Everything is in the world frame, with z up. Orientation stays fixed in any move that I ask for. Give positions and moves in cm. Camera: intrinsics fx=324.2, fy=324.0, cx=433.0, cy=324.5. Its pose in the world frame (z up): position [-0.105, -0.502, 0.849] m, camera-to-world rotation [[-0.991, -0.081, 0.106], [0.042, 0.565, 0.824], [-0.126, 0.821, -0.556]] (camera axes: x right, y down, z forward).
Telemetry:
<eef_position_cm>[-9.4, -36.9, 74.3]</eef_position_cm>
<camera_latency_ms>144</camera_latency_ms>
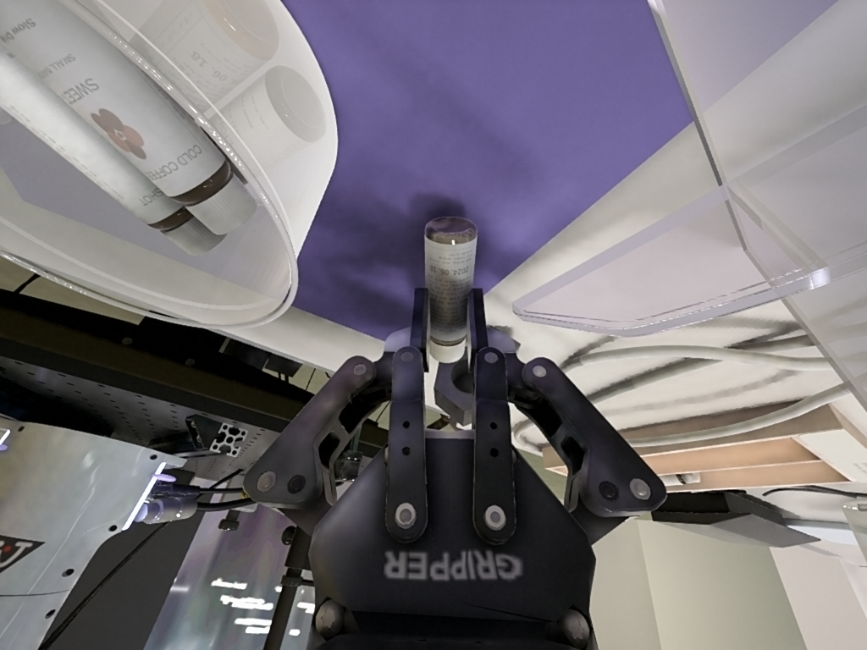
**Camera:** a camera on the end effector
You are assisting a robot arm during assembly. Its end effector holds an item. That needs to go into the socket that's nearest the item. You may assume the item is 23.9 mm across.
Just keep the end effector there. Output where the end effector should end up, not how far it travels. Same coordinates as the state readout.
[-9.4, -36.9, 74.3]
